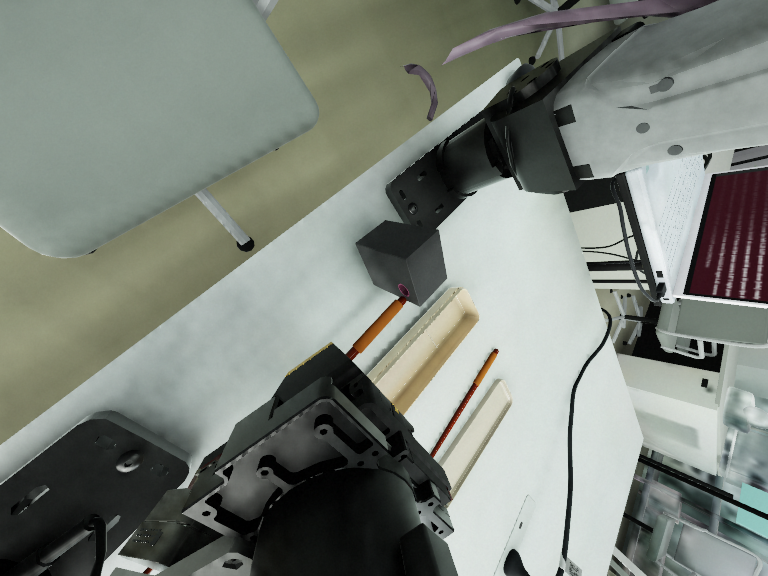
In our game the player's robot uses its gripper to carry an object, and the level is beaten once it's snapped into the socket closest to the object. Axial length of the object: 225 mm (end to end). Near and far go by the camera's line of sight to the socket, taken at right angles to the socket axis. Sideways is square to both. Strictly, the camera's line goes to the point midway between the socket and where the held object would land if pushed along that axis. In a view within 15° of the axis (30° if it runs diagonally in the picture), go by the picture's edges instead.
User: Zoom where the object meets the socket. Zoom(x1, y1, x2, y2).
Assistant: zoom(350, 260, 450, 360)
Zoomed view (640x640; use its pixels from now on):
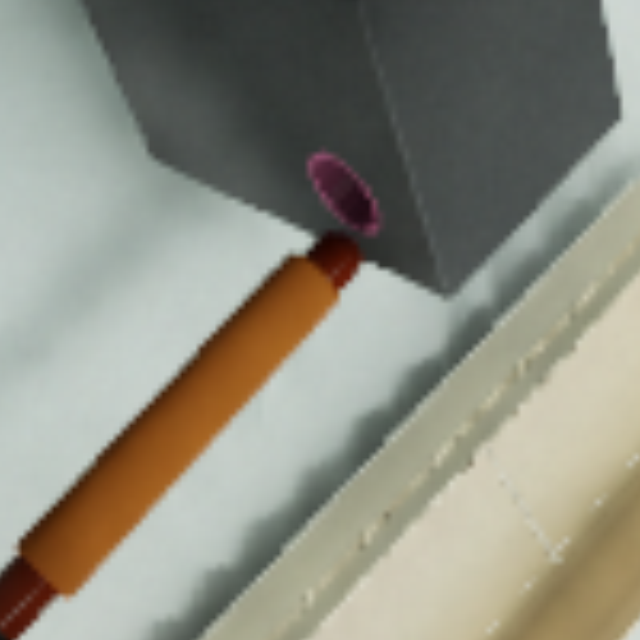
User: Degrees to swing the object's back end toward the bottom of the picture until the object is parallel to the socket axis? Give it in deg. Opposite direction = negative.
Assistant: -2
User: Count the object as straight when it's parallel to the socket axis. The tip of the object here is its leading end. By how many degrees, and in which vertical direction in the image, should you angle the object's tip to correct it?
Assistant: 2° down
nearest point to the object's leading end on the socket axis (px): (339, 198)
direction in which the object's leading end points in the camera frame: [0.66, -0.65, 0.38]
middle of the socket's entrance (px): (344, 193)
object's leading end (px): (349, 242)
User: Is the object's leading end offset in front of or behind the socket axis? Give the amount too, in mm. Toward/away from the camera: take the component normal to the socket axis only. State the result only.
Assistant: 7.4 mm behind
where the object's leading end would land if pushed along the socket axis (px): (354, 237)
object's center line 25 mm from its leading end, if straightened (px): (224, 366)
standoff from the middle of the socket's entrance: 1.1 mm
